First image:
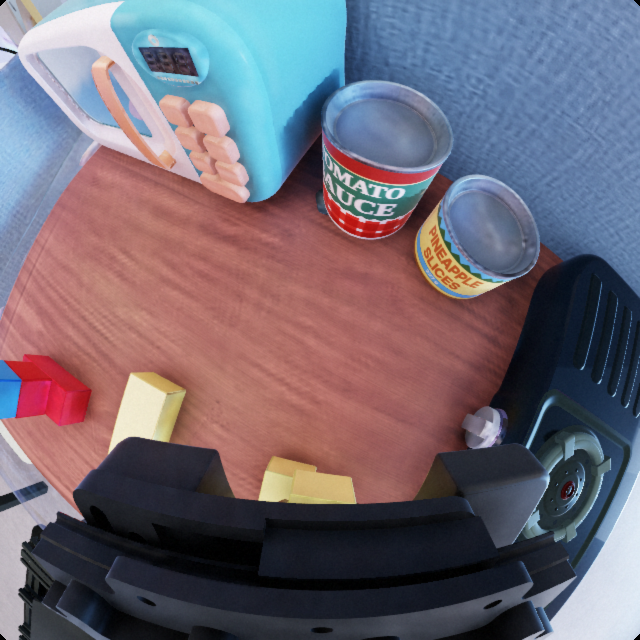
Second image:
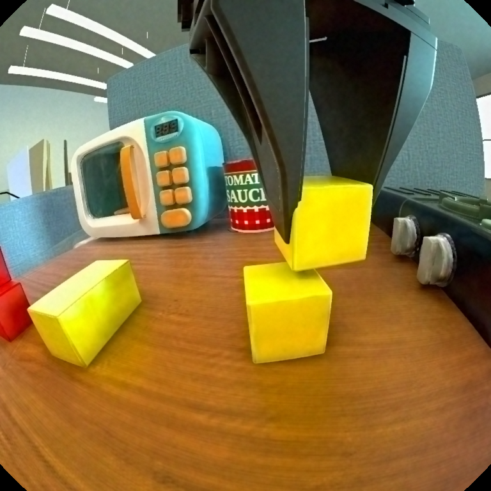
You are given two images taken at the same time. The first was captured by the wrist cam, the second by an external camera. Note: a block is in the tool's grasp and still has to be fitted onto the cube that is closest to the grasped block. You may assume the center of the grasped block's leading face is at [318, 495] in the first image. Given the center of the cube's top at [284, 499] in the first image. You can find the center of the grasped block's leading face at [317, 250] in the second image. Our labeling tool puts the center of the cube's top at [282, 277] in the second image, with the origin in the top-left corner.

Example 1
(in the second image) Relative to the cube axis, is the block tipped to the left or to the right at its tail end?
right

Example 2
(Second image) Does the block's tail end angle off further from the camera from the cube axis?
no

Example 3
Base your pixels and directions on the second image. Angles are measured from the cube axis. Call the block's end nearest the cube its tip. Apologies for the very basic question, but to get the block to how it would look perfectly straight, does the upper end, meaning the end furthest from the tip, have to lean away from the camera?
Yes

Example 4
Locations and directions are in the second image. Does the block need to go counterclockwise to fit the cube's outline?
No

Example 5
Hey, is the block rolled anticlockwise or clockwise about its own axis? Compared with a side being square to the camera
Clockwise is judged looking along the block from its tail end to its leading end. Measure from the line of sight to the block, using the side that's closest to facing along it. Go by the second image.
anticlockwise

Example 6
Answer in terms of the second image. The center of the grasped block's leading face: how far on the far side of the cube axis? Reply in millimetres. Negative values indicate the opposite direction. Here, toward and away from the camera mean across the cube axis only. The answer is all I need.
+13.7

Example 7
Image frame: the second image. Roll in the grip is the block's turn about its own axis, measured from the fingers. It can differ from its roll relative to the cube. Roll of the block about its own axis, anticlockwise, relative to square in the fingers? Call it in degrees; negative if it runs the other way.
-8

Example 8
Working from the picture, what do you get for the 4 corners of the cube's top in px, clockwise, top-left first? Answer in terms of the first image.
[264, 470], [316, 482], [304, 526], [254, 514]

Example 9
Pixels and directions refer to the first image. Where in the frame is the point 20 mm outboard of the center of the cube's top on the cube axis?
[281, 515]

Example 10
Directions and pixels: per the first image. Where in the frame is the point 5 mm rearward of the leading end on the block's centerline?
[318, 499]

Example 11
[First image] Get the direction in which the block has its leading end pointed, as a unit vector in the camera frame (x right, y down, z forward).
[0.00, 0.06, 1.00]

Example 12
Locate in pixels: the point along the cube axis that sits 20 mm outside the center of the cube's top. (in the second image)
[280, 225]

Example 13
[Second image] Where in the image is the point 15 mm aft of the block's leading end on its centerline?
[318, 215]

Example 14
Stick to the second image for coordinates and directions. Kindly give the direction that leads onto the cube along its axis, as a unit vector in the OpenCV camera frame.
[0.09, 0.94, 0.32]

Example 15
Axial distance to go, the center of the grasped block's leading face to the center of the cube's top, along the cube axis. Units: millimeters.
5.3 mm

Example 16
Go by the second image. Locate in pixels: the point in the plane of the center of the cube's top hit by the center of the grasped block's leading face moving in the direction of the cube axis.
[316, 262]

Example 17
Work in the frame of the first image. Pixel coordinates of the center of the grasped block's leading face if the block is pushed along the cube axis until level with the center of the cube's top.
[318, 491]

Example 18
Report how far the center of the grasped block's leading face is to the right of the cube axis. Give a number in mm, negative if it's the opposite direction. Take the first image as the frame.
+17.9

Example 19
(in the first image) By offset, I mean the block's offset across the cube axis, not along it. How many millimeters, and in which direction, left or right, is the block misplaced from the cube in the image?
17.9 mm, right

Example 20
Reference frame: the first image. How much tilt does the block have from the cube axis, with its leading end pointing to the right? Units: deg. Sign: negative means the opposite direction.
0
